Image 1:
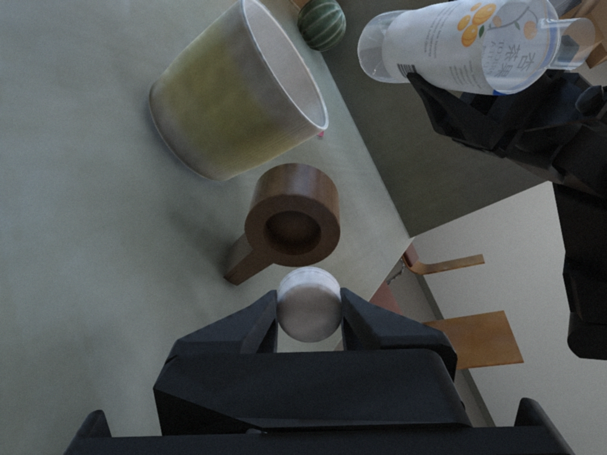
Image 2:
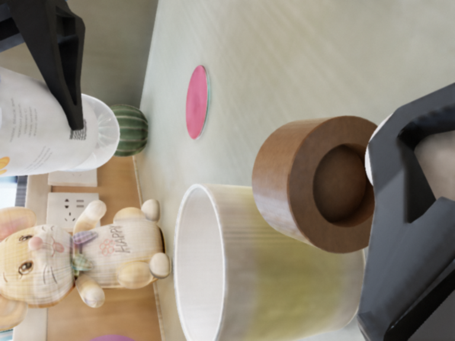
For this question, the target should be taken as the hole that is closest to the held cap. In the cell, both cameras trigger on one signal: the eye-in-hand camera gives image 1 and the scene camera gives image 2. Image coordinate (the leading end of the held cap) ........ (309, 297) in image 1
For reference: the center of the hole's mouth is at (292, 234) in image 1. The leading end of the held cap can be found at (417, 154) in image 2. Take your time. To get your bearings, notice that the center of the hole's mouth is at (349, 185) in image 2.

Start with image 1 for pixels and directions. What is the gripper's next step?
Swing the held cap's back end 26° to the far side, pivoting on its leading end. Move the held cap 11 mm left and 7 mm to the near side. Then push it straight in.
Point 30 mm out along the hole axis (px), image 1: (287, 274)
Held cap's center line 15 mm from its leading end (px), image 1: (309, 311)
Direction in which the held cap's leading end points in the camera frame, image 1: [0.00, -0.24, 0.97]
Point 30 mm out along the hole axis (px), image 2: (407, 194)
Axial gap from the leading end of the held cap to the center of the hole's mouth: 37 mm
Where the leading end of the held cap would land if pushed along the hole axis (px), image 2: (341, 151)
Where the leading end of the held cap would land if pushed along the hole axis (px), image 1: (311, 245)
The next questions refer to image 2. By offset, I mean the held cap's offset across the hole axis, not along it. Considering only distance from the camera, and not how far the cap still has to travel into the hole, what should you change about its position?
Move it farther from the camera
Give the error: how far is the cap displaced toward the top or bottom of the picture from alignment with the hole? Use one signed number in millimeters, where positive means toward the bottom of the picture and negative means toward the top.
-12 mm
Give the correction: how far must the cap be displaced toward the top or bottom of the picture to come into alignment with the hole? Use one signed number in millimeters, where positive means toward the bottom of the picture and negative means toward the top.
+12 mm
